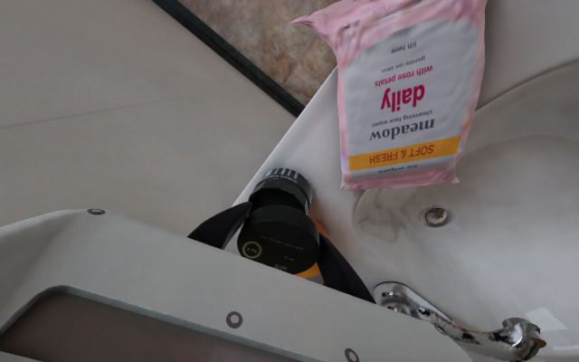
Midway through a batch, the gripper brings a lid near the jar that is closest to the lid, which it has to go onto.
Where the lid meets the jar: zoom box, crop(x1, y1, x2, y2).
crop(210, 130, 350, 270)
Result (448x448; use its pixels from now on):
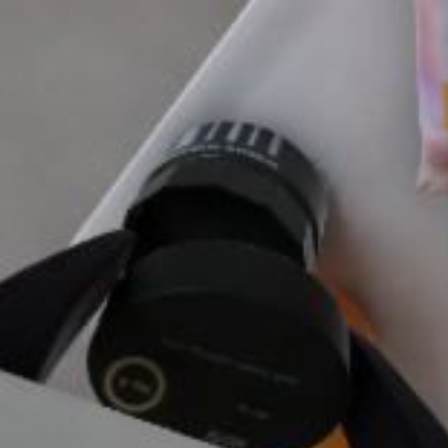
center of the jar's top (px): [210, 268]
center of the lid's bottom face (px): [225, 334]
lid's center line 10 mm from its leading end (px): [220, 360]
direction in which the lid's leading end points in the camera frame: [0.10, -0.52, 0.85]
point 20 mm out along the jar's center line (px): [192, 310]
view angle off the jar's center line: 43°
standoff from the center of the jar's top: 21 mm
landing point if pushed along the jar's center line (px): [241, 286]
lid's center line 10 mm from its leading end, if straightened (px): [217, 359]

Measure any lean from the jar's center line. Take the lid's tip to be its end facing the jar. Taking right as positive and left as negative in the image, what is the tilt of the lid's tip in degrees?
-7°

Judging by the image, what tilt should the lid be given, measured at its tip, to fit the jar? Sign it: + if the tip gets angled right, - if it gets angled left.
7°

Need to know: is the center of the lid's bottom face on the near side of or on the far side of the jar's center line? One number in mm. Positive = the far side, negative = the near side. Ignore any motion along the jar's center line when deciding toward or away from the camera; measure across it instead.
2

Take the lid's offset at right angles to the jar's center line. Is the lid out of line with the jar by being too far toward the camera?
No
